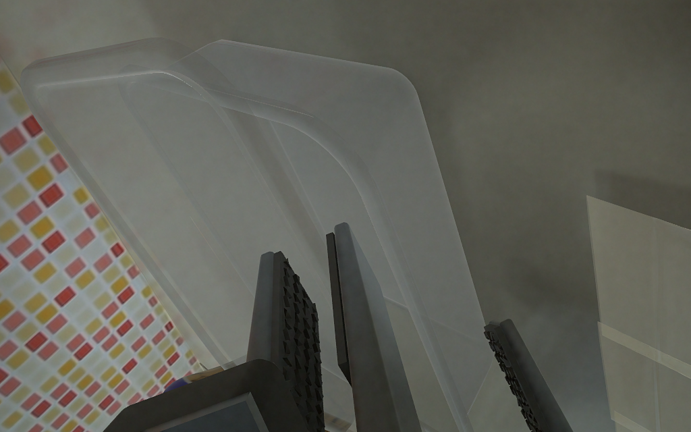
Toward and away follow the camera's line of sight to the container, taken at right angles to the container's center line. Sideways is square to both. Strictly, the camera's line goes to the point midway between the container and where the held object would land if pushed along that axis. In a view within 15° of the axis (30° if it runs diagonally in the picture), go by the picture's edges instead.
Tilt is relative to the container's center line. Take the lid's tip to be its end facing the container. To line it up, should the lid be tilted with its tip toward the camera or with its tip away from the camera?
Tilt it 7° with its tip toward the camera.
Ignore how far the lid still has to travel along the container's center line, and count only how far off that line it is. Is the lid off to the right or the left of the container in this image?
The left
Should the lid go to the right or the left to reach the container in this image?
The right
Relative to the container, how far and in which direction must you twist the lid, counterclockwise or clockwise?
Twist it 9° clockwise.
